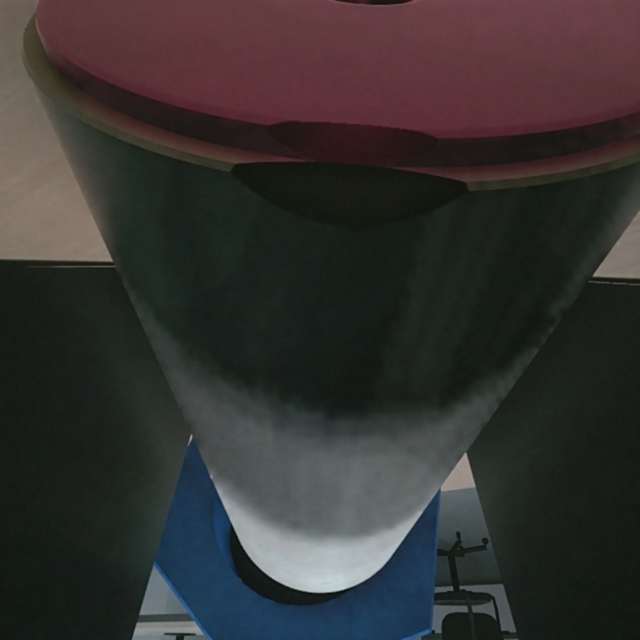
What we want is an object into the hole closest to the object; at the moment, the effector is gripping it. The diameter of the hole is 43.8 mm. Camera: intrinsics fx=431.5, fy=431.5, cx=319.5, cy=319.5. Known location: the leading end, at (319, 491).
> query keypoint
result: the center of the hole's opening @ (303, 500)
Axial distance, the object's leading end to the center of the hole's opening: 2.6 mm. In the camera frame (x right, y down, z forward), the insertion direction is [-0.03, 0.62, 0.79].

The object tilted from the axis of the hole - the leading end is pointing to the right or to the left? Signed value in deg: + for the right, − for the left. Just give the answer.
-0.3
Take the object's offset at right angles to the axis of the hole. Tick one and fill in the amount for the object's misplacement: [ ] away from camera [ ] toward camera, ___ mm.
Away from camera, 1.5 mm
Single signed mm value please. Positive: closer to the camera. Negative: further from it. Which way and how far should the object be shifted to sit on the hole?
1.5
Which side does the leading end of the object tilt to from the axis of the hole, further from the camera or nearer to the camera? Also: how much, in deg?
1.5° nearer
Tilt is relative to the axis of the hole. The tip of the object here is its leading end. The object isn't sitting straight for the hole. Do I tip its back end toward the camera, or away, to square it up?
Toward
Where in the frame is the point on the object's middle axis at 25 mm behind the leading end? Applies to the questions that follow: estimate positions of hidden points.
(323, 449)
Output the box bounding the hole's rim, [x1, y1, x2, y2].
[214, 418, 390, 605]
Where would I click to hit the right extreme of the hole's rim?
(391, 502)
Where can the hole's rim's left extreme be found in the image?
(214, 497)
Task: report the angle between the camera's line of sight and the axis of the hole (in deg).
15.5
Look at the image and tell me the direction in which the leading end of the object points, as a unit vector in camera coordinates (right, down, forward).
[-0.03, 0.64, 0.77]
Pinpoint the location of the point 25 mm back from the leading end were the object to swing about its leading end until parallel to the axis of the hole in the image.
(322, 452)
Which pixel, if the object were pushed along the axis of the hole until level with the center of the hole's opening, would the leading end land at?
(319, 494)
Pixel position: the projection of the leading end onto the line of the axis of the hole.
(302, 497)
